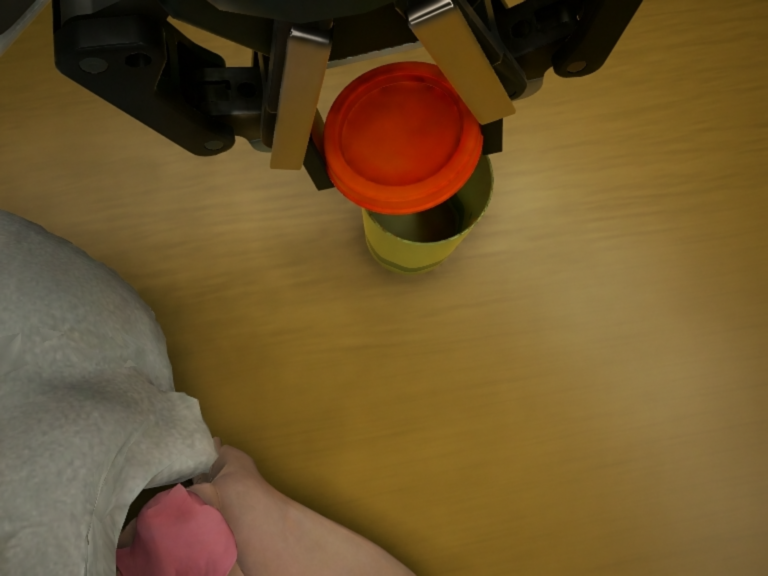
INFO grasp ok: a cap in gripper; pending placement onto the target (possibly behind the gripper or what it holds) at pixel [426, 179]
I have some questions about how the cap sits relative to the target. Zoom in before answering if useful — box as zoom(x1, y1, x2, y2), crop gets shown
zoom(240, 0, 520, 280)
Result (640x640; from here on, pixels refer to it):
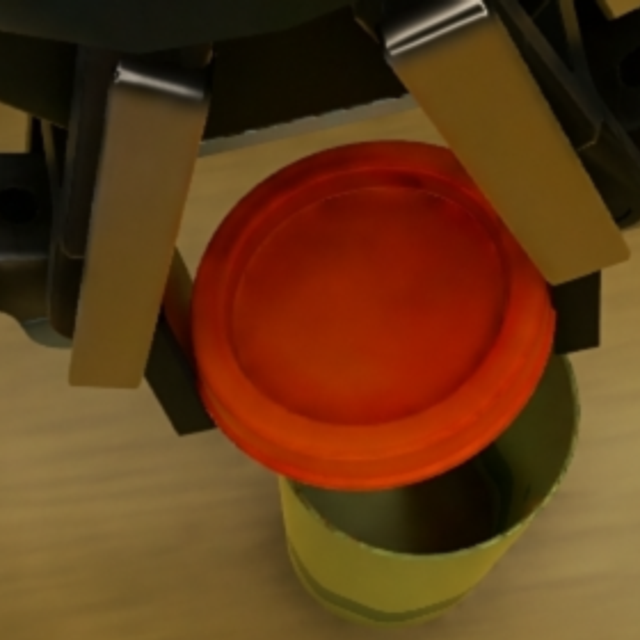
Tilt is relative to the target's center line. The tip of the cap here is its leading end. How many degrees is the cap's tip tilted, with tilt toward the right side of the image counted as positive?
7°
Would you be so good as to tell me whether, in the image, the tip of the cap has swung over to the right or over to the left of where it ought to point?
It has swung 7° over to the right.
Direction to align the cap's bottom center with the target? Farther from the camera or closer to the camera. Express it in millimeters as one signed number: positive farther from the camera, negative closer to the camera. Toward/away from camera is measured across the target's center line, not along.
-7.9
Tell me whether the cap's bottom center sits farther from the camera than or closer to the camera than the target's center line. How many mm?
farther, 7.9 mm
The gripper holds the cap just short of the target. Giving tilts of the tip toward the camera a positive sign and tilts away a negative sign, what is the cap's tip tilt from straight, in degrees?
+4°
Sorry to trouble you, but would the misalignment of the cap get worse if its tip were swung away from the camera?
No
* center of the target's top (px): [426, 410]
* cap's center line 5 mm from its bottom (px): [369, 301]
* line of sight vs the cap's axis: 32°
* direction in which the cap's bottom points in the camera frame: [0.14, 0.35, 0.93]
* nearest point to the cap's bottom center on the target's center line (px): [429, 375]
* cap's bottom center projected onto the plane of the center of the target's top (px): [372, 357]
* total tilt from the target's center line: 8°
